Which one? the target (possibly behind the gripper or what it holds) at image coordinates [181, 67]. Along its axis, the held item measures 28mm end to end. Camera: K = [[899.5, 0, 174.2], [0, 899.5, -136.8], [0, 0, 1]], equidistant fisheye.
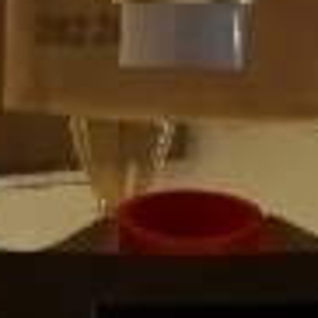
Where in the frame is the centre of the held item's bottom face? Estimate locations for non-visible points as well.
[189, 213]
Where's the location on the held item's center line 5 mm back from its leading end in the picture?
[189, 238]
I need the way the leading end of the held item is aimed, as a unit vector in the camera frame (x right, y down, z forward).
[0.02, -1.00, 0.02]
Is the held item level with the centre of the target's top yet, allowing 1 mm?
No
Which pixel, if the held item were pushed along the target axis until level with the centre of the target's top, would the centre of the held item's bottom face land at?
[193, 67]
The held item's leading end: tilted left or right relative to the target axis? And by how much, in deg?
0 degrees
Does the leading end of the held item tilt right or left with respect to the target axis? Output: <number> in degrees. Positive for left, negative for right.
0
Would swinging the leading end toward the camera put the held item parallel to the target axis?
No
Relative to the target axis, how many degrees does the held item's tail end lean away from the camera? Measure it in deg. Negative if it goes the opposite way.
12
